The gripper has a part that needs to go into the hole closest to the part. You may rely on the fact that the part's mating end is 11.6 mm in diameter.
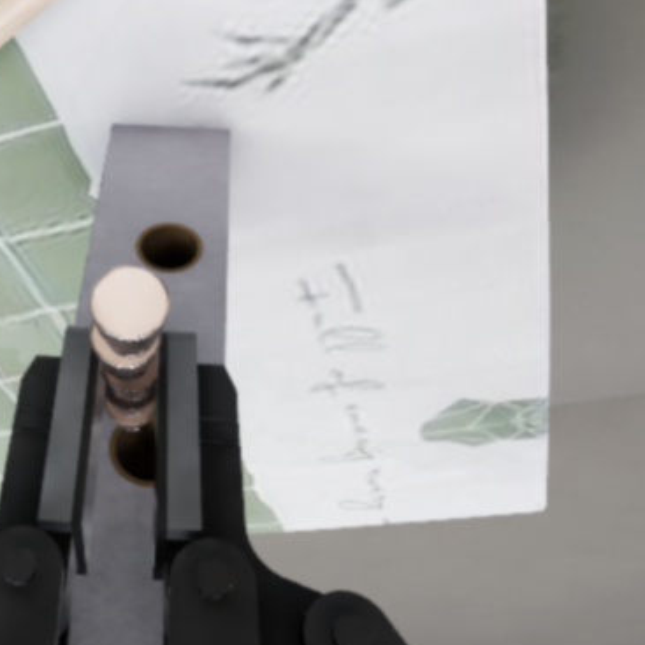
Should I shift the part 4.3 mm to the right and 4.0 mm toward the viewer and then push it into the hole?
Not yet. Swing the part's rear end 18° away from the viewer, pivoting on its leading end. Then make that move, and slide it straight in.

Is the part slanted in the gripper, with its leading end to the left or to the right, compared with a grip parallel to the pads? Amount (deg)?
0°

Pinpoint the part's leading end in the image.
(131, 414)

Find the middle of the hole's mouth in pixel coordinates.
(150, 447)

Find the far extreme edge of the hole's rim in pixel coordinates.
(149, 415)

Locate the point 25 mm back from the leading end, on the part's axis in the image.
(130, 389)

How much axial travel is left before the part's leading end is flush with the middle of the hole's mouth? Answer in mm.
8.6 mm

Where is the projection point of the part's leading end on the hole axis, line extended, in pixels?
(150, 429)

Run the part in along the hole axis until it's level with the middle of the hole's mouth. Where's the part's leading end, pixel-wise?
(132, 432)
